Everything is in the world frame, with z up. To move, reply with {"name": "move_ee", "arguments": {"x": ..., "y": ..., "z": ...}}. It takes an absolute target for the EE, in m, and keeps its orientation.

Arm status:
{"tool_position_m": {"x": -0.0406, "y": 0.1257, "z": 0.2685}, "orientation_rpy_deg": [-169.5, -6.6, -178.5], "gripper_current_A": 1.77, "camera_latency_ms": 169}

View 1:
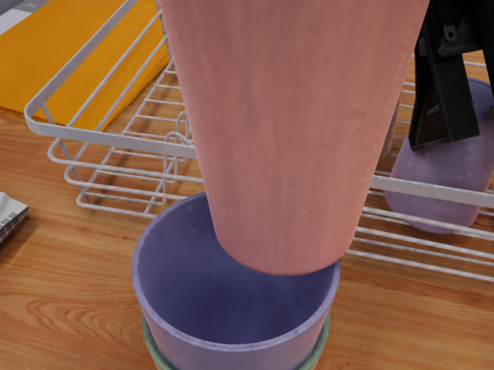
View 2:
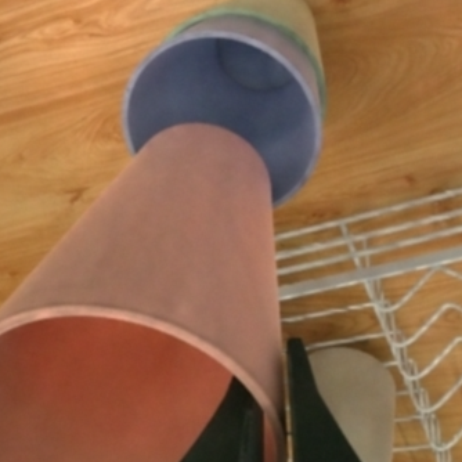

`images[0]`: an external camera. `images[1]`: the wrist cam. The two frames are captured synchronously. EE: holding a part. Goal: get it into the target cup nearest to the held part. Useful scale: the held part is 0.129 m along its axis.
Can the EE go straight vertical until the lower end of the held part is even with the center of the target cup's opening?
{"name": "move_ee", "arguments": {"x": -0.0406, "y": 0.1257, "z": 0.2656}}
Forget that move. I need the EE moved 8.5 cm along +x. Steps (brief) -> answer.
Now at {"x": -0.0406, "y": 0.1257, "z": 0.2685}
Move by {"x": 0.0850, "y": 0.0000, "z": 0.0000}
x: -0.0406 + 0.0850 = 0.0444
y: 0.1257 + 0.0000 = 0.1257
z: 0.2685 + 0.0000 = 0.2685
=> {"name": "move_ee", "arguments": {"x": 0.0444, "y": 0.1257, "z": 0.2685}}
